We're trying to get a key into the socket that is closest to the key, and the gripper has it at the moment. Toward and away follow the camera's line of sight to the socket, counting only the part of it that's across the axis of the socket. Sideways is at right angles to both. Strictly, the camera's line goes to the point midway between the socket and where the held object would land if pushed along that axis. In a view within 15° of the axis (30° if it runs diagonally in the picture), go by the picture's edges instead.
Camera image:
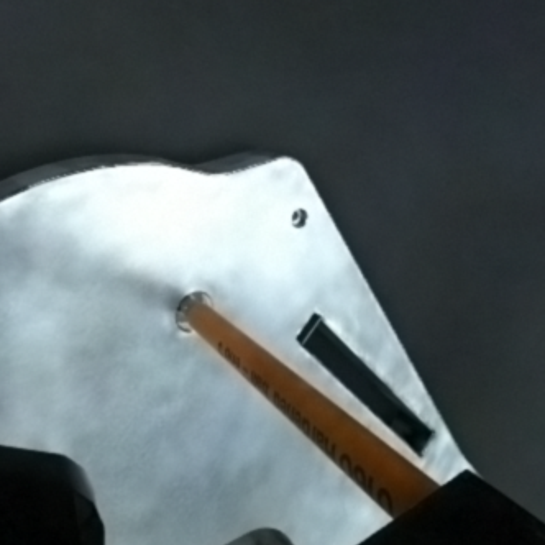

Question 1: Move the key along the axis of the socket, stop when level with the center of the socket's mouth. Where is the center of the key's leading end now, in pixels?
(185, 304)

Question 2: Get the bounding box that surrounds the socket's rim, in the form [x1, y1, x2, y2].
[176, 293, 211, 330]

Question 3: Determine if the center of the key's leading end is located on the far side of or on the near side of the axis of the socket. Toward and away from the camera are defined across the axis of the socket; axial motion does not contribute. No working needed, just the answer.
near side

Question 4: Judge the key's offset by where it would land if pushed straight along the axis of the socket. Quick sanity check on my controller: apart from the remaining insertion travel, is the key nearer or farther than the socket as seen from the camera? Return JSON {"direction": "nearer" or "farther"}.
{"direction": "nearer"}

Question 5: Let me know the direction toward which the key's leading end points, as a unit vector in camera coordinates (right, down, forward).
[-0.46, 0.00, 0.89]

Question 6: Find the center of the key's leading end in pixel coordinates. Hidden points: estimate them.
(186, 305)

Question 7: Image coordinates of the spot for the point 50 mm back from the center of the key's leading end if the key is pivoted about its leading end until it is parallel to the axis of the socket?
(276, 381)

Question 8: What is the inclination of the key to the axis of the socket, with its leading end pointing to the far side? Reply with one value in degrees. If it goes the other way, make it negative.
7

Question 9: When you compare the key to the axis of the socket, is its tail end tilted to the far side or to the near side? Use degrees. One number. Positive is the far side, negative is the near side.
-7

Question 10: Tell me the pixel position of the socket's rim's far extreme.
(206, 322)
